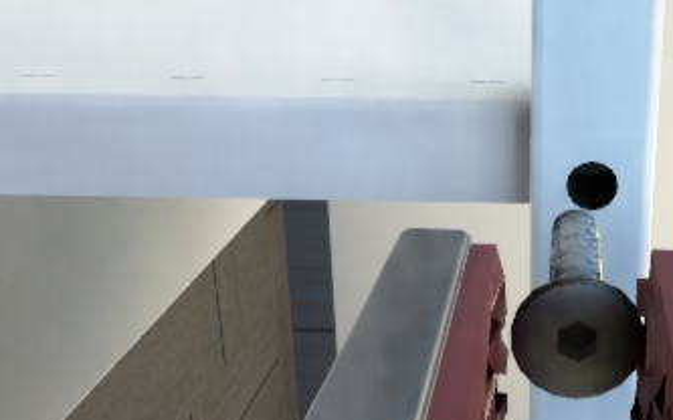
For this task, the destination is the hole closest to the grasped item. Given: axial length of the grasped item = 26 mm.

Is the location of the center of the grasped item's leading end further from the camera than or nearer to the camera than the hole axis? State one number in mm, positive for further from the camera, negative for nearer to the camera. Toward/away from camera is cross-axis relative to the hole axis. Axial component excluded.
-3
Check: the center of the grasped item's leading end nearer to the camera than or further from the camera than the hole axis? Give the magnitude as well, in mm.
nearer, 3 mm
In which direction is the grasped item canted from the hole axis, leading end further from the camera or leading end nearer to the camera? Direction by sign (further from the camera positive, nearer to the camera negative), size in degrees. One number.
4
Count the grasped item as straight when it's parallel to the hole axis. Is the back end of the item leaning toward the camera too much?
Yes
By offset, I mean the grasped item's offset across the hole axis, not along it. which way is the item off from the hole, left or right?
left
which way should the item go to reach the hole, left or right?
right
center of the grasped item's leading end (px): [575, 229]
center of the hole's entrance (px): [592, 186]
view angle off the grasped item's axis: 19°
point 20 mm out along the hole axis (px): [593, 254]
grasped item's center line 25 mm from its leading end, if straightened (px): [573, 356]
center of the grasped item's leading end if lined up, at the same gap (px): [593, 254]
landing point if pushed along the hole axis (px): [576, 164]
